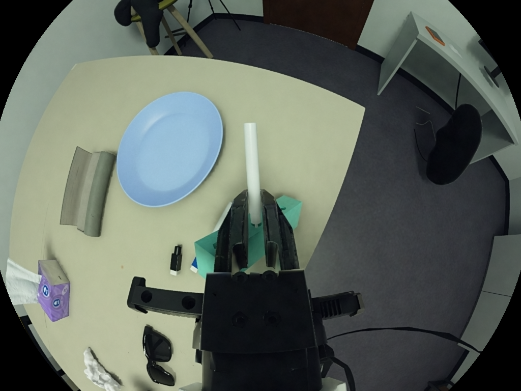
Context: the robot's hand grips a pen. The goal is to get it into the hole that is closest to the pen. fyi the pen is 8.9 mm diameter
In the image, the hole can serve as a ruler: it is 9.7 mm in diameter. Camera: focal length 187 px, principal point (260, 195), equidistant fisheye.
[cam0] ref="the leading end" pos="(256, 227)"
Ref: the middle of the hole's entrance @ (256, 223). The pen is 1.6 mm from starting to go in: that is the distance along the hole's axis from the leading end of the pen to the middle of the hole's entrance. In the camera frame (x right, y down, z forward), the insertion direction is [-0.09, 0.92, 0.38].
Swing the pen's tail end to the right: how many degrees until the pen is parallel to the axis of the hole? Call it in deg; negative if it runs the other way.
8.1
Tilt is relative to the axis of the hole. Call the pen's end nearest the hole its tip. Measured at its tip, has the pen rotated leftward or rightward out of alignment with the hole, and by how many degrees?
Rightward, 8.1°
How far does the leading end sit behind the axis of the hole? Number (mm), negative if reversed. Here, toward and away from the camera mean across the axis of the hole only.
-9
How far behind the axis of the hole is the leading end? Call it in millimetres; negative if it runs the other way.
-9
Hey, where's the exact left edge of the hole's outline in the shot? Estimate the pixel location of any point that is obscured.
(250, 222)
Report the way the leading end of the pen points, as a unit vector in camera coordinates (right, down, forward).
[0.05, 0.93, 0.38]
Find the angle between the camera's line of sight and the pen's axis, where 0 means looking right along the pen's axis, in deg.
58.0°
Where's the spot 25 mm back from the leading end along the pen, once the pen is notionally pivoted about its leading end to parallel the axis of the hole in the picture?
(259, 198)
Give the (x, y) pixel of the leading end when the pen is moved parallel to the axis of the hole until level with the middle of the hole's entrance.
(256, 229)
